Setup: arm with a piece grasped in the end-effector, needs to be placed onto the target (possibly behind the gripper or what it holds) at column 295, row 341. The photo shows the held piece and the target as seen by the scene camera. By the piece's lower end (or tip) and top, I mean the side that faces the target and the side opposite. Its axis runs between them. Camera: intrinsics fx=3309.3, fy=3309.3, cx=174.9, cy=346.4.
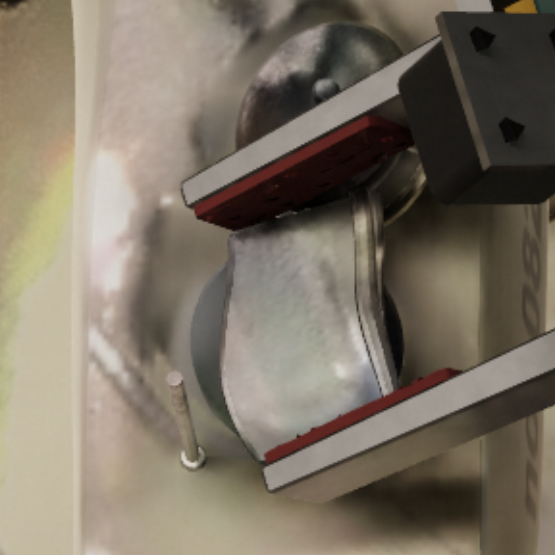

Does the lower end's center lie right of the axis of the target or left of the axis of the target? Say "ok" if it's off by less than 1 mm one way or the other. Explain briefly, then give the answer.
Lower end at [304, 331], target at [295, 341]
Gap along the axis ≈ 4.8 mm
Pushed straight on, it lands at [305, 339]
Its miss has a component of 10.0 px right
Scale that way ≈ 5.45 px/mm
Offset = 10.0 / 5.45 = 1.8 mm
So: right
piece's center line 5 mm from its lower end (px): [304, 322]
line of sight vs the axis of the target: 18 deg
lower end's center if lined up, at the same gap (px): [294, 332]
